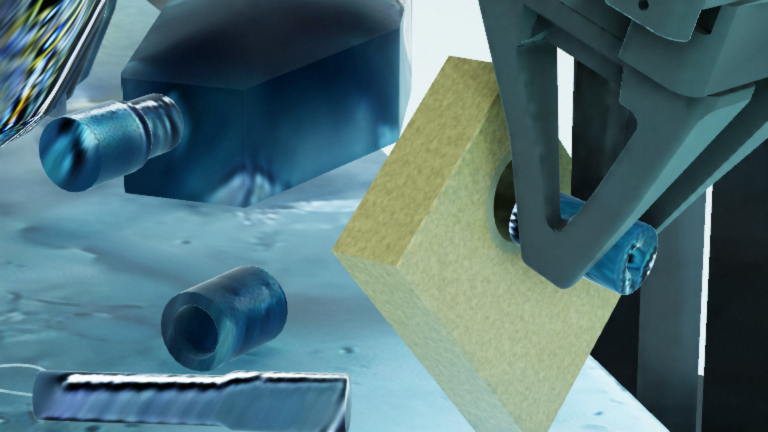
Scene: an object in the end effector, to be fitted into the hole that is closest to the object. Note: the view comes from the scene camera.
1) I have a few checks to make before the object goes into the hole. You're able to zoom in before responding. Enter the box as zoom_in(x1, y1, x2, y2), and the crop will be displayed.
zoom_in(450, 70, 670, 290)
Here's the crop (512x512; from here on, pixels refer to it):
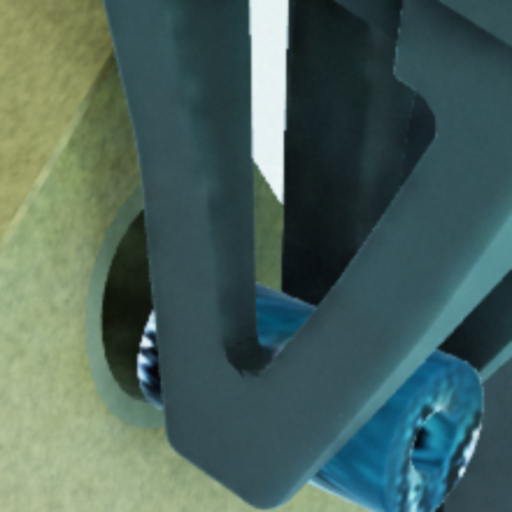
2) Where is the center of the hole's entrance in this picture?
(166, 297)
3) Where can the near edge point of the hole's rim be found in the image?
(104, 284)
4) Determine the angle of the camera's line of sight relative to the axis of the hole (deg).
55
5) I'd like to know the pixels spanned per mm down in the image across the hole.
9.4
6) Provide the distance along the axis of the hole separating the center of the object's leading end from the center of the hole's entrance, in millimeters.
1
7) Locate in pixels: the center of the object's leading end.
(184, 335)
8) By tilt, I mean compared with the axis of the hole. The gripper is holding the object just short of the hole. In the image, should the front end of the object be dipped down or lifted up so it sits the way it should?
down
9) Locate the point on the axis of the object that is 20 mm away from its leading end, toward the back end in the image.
(335, 400)
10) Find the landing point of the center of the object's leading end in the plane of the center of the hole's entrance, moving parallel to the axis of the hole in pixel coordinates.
(173, 333)
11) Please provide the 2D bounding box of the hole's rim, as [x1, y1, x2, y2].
[101, 192, 228, 402]
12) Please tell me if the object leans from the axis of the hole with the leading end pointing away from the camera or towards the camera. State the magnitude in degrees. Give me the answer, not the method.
2° towards
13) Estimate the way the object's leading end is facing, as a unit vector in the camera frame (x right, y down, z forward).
[-0.74, -0.34, 0.58]
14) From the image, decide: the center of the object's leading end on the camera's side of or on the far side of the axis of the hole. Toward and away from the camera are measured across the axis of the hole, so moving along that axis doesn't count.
Far side
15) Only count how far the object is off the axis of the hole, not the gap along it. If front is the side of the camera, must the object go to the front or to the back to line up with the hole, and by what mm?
To the front, 3 mm.
